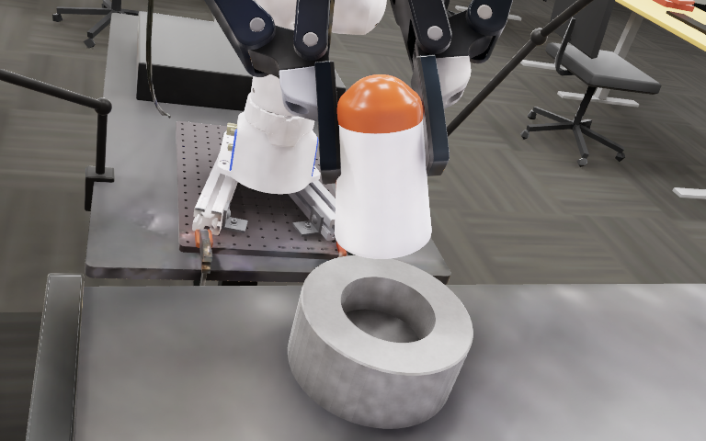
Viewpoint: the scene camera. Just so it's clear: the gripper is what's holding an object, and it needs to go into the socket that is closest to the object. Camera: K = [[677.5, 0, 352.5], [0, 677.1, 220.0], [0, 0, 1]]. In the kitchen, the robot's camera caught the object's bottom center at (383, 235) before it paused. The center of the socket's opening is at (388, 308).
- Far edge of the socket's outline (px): (396, 280)
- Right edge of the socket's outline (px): (435, 323)
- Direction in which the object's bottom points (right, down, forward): [0.04, 0.88, 0.47]
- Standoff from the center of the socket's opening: 22.3 mm
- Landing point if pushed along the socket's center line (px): (368, 282)

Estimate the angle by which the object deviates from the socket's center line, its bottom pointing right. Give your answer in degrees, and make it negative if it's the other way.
16

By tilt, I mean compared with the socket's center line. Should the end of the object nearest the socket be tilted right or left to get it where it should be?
left

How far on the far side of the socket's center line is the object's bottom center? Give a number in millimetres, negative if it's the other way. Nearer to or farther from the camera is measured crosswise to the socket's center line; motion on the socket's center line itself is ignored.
11.4

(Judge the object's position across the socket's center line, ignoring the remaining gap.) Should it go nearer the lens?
Yes

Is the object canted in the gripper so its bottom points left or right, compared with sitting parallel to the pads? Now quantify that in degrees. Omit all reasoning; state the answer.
0°
